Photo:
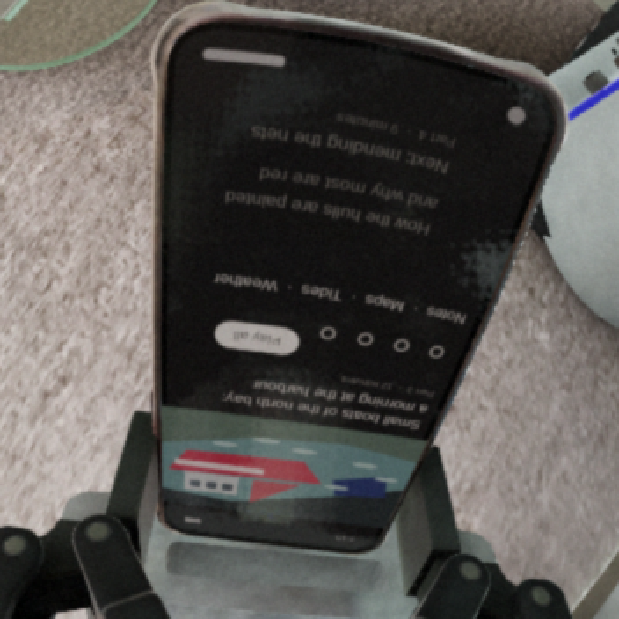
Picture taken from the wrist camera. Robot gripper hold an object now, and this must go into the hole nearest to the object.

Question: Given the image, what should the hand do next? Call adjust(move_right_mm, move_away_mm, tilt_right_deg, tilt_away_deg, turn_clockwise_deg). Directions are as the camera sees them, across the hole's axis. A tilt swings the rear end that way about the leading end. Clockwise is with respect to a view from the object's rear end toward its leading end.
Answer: adjust(6.4, 0.1, 0, 9, -3)
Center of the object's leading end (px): [268, 535]
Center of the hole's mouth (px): [279, 567]
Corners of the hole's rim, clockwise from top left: [168, 540], [384, 560], [390, 593], [163, 573]
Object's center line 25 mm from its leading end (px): [279, 488]
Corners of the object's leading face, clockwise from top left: [176, 512], [359, 534], [360, 558], [172, 536]
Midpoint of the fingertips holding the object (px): [284, 437]
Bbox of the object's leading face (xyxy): [172, 512, 360, 558]
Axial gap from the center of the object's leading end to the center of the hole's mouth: 14 mm
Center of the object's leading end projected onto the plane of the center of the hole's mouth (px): [261, 563]
